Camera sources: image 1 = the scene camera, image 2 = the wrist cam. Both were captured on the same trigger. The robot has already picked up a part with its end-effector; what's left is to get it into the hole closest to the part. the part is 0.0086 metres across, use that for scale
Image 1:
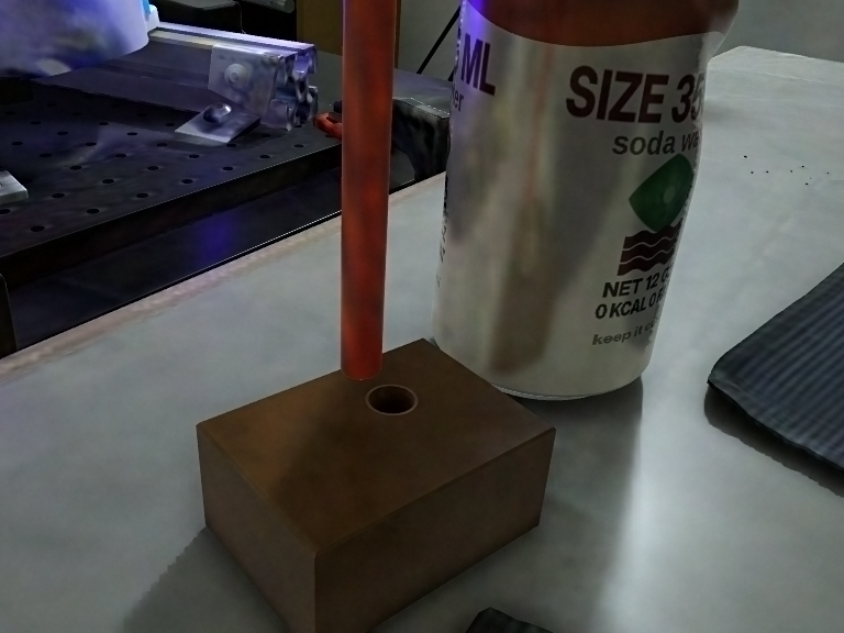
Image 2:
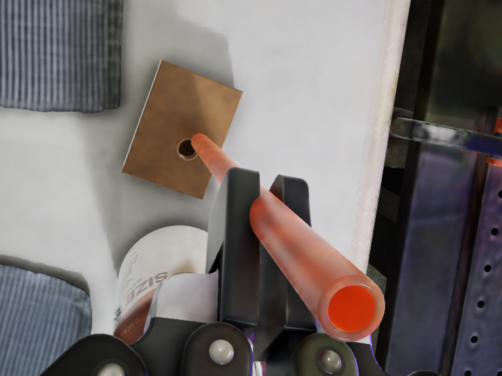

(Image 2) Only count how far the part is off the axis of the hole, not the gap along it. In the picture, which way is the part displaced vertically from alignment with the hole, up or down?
Up

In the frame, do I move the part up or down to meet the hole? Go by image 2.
down

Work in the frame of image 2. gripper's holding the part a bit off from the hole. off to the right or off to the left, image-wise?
to the right

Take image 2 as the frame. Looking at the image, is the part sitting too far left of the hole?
No

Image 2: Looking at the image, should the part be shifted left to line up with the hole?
Yes
